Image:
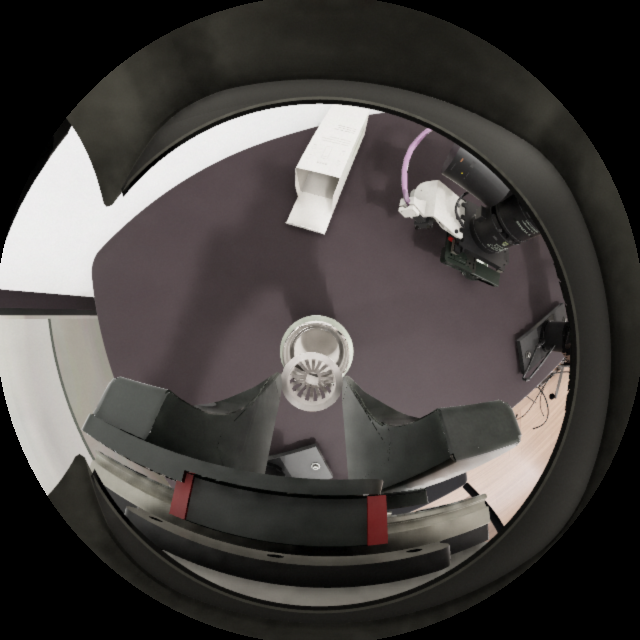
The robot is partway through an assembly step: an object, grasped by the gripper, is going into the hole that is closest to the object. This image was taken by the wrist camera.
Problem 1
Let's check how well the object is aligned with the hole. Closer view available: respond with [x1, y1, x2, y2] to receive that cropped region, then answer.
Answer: [220, 270, 400, 450]
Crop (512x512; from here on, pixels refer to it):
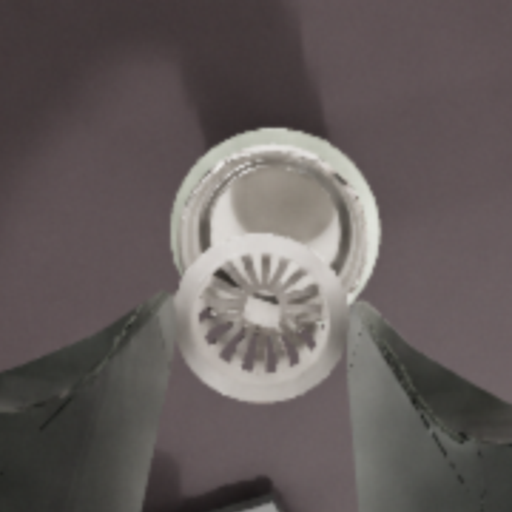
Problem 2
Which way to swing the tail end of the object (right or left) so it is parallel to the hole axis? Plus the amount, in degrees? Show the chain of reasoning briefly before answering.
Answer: Leading end at (263, 304)
10 mm back along its center line: (261, 314)
If it were straight, that would be at (261, 314)
The difference has a component of 0.3 px right
At about 4.03 px/mm, that's 0.3 / 4.03 = 0.1 mm
Its tail end leans asin(0.1 / 10) = 1° that way, so its leading end points left
Final answer: left, 1 deg
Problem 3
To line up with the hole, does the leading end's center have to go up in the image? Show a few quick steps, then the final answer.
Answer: Leading end at (263, 304), hole at (271, 244)
Gap along the axis ≈ 0.5 mm
Pushed straight in, it lands at (263, 303)
Its miss has a component of 59.6 px down in the image
Scale that way ≈ 3.7 px/mm
Offset = 59.6 / 3.7 = 16.1 mm
Final answer: yes
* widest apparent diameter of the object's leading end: 117 px
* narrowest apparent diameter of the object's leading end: 110 px
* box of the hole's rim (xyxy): [181, 153, 362, 331]
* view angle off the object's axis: 15 deg
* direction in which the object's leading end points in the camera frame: [0.02, 0.00, 1.00]
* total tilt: 1 deg
